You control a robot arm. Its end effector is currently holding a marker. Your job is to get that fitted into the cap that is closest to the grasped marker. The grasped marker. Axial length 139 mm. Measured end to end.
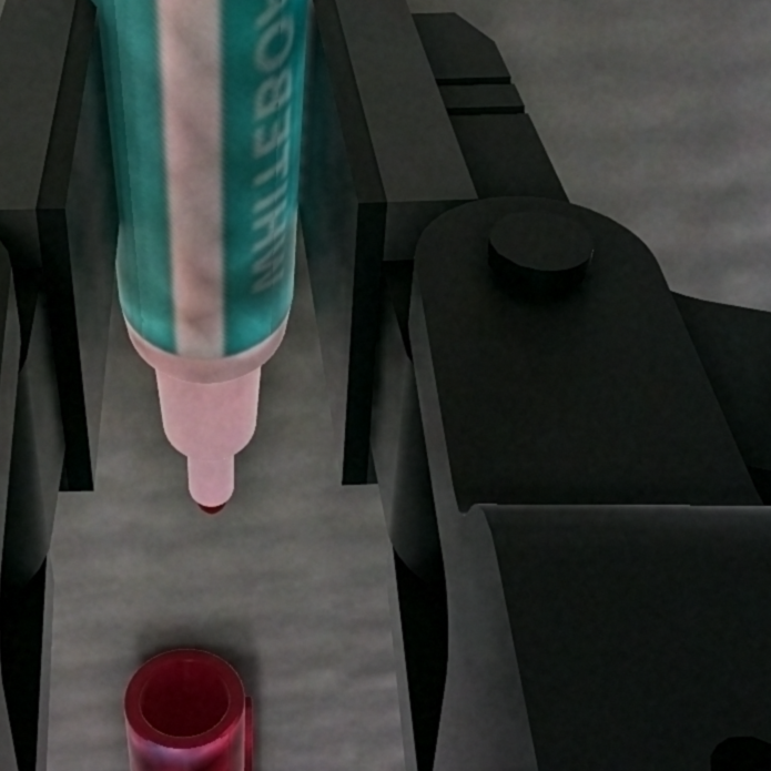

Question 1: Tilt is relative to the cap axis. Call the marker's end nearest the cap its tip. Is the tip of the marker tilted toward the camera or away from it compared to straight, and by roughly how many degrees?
Away from the camera, 17°

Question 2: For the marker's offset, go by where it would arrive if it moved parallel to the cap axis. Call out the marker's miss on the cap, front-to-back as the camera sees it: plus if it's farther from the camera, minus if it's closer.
+2.5 mm

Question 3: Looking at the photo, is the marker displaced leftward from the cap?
No
